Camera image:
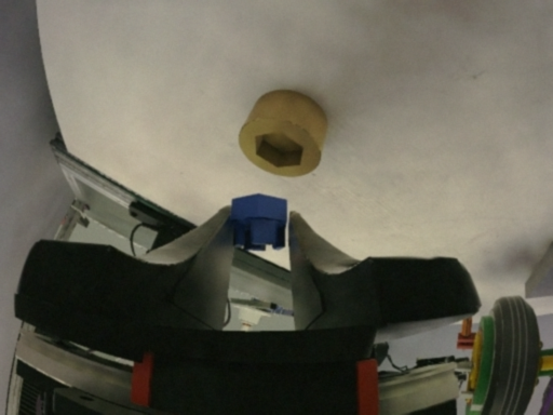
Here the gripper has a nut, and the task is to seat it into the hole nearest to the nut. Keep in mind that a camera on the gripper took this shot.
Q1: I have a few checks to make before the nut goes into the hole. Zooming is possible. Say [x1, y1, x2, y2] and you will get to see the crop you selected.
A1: [200, 70, 390, 260]
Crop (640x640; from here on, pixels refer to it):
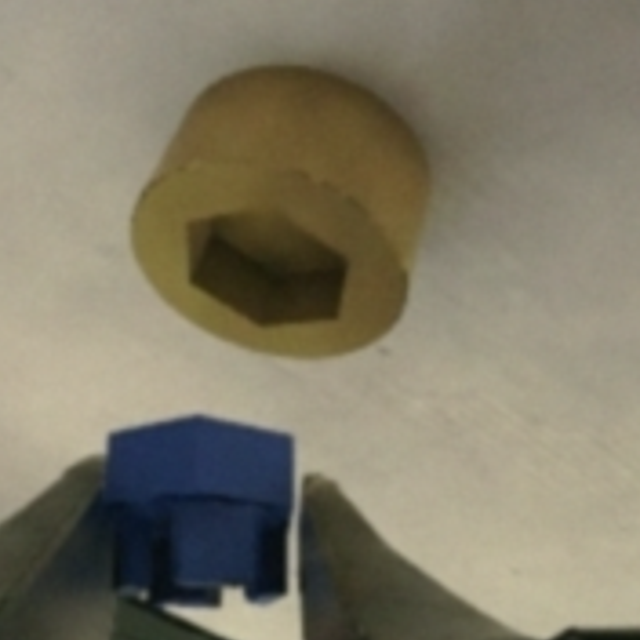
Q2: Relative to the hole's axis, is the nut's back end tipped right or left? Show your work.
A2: Leading end at [202, 450]
20 mm back along its center line: [199, 571]
If it were straight, that would be at [163, 559]
The difference has a component of 37.7 px right
At about 6.45 px/mm, that's 37.7 / 6.45 = 5.8 mm
Its back end leans asin(5.8 / 20) = 17° that way, so its leading end points left
So: right
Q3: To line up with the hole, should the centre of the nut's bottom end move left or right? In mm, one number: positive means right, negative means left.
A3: -0.7
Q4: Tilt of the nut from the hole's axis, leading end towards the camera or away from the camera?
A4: towards
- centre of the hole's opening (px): [264, 271]
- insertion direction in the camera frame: [0.27, -0.84, 0.46]
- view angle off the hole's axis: 50°
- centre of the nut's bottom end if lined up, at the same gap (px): [201, 443]
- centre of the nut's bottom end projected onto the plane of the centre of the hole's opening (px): [265, 279]
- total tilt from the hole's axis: 18°
